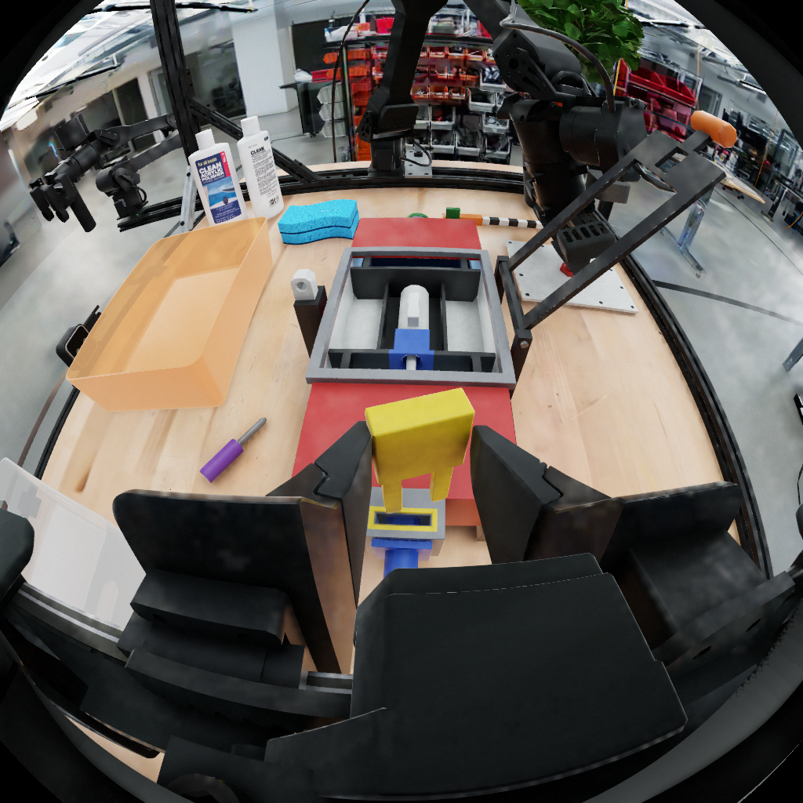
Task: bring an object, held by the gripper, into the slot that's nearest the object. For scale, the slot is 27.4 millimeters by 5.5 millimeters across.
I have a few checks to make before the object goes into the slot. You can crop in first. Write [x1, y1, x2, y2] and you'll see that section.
[330, 350, 540, 560]
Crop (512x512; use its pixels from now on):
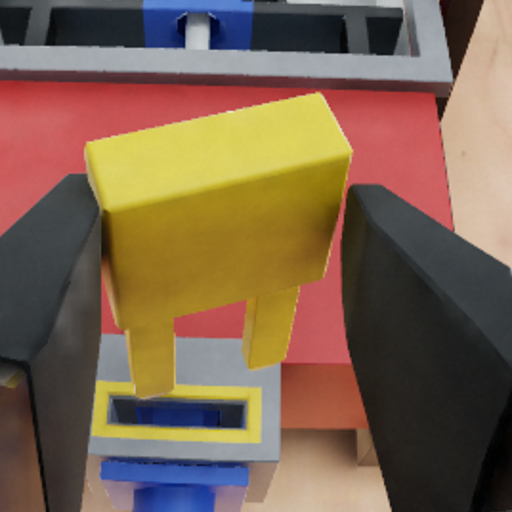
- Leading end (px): x=208, y=379
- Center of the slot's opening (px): x=177, y=412
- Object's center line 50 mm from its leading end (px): x=216, y=202
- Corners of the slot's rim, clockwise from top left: x=109, y=393, x=247, y=399, x=247, y=430, x=106, y=424
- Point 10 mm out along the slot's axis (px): x=176, y=397
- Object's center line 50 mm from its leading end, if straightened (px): x=213, y=245
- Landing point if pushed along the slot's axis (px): x=206, y=426
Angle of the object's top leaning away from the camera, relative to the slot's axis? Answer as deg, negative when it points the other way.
7.1
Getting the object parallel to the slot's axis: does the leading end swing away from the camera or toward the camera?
Away
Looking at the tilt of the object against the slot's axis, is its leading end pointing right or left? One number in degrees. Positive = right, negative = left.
-0.7
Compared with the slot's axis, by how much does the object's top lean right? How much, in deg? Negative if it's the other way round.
0.7
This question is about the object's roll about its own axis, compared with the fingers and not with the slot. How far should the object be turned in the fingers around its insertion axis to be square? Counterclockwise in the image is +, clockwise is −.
-15.2°
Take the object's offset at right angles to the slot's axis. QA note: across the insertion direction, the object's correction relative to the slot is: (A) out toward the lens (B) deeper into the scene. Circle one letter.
B
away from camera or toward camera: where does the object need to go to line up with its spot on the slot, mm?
away from camera, 3.0 mm
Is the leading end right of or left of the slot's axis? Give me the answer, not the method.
Right
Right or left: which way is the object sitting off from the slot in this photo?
right
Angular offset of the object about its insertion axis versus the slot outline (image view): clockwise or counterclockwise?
counterclockwise
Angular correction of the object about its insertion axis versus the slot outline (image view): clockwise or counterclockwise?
clockwise
